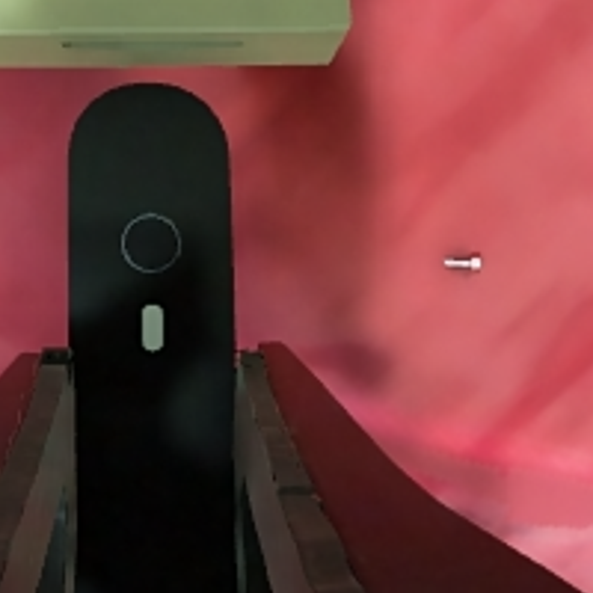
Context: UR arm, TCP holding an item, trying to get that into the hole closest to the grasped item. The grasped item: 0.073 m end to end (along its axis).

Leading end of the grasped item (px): [147, 83]
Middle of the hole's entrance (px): [152, 45]
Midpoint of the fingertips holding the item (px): [153, 396]
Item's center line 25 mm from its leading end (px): [151, 311]
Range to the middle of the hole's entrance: 9.7 cm
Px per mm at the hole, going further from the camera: 2.9
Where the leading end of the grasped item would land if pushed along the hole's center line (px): [147, 63]
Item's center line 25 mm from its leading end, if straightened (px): [147, 311]
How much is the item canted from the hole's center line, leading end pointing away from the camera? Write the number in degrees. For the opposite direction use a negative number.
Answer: -1
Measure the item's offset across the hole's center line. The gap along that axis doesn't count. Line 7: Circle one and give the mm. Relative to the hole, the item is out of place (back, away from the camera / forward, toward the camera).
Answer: Back, away from the camera, 6.8 mm
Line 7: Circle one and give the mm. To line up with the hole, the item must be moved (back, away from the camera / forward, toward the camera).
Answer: Forward, toward the camera, 6.8 mm
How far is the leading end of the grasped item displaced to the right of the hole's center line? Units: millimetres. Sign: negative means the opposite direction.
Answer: -0.6
